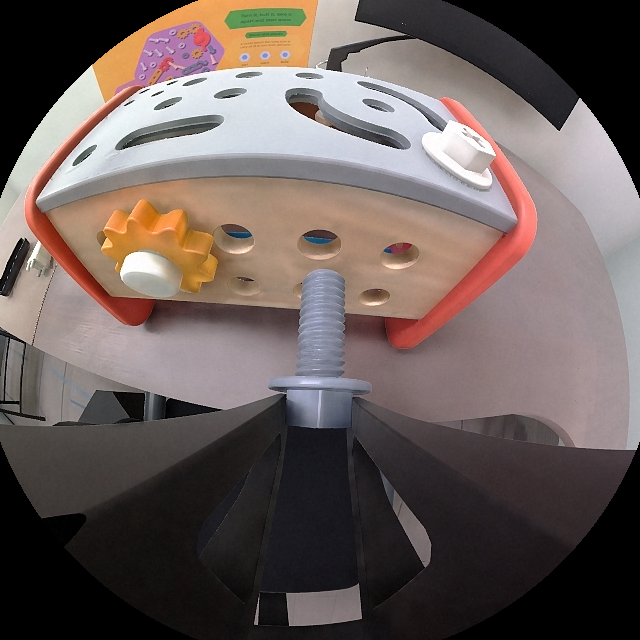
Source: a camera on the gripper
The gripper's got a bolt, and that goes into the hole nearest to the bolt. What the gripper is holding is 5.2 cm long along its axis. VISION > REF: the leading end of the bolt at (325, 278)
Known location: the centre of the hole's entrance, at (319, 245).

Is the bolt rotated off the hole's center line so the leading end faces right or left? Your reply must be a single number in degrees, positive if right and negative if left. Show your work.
Leading end at (325, 278)
50 mm back along its center line: (319, 419)
If it were straight, that would be at (323, 419)
The difference has a component of 4.3 px left
At about 3.32 px/mm, that's 4.3 / 3.32 = 1.3 mm
Its rear end leans asin(1.3 / 50) = 1° that way, so its leading end points right
Answer: 1

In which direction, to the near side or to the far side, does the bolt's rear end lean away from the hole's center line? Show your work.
If it were straight, the bolt would be seen about 53° from end-on
It's seen about 58° from end-on
Its rear end leans 58 - 53 = 5° to the far side, so its leading end points to the near side
Answer: far side

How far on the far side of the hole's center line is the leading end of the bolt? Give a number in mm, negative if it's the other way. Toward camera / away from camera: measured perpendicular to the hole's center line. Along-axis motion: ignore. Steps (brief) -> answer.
Leading end at (325, 278), hole at (319, 245)
Gap along the axis ≈ 14.0 mm
Pushed straight in, it lands at (325, 250)
Its miss has a component of 5.4 px to the far side
Scale that way ≈ 1.7 px/mm
Offset = 5.4 / 1.7 = 3.2 mm
Answer: 3.2

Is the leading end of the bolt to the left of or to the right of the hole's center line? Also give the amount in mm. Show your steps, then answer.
Leading end at (325, 278), hole at (319, 245)
Gap along the axis ≈ 14.0 mm
Pushed straight in, it lands at (325, 250)
Its miss has a component of 6.0 px right
Scale that way ≈ 2.48 px/mm
Offset = 6.0 / 2.48 = 2.4 mm
Answer: right, 2.4 mm

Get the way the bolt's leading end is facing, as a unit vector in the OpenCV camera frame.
[0.04, -0.93, 0.37]

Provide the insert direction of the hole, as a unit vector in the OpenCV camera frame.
[0.02, -0.89, 0.45]

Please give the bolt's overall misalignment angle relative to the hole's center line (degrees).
5°
